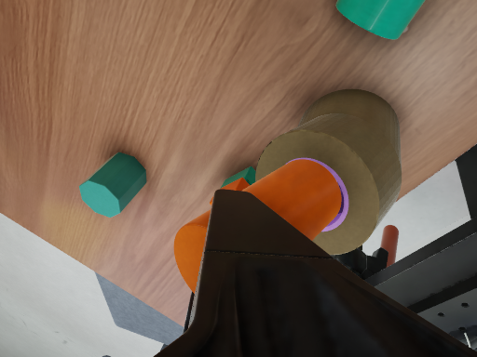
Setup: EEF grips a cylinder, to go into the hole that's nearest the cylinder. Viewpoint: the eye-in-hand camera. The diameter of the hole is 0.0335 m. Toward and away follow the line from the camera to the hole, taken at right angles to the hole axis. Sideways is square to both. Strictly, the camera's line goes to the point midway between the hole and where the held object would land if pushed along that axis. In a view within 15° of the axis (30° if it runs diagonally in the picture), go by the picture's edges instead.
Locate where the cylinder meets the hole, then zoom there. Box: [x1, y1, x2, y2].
[210, 50, 430, 270]
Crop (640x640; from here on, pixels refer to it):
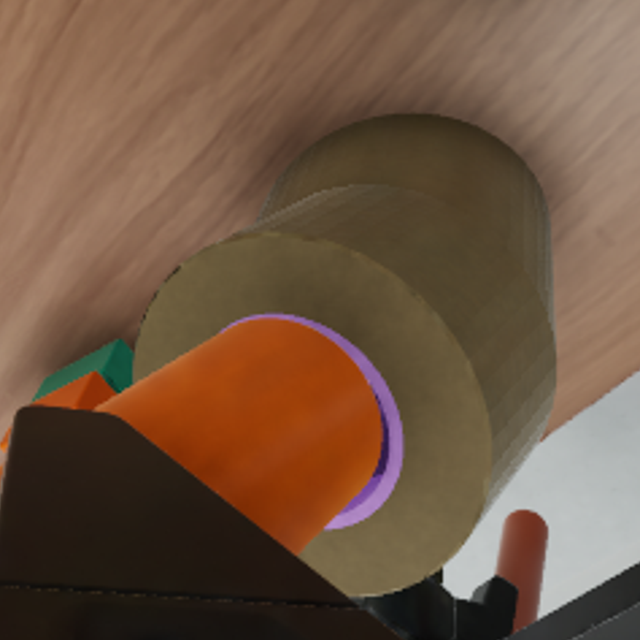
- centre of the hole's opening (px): (290, 424)
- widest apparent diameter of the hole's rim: 209 px
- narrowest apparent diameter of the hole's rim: 165 px
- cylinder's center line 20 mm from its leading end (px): (209, 473)
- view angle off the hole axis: 37.1°
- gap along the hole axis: 19 mm
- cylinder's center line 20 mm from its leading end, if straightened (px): (210, 475)
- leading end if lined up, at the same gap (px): (231, 473)
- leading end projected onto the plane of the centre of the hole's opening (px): (343, 368)
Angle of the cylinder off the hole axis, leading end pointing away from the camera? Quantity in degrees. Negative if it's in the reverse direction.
0.5
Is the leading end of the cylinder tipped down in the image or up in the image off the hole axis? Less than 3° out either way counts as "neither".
neither
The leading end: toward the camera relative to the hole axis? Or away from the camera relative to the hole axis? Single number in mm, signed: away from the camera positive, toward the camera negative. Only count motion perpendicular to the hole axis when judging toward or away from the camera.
-15
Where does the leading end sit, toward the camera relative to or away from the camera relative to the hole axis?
toward
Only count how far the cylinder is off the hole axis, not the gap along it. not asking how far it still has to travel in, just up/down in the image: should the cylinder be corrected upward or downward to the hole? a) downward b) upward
a
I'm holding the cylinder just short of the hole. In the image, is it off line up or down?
up
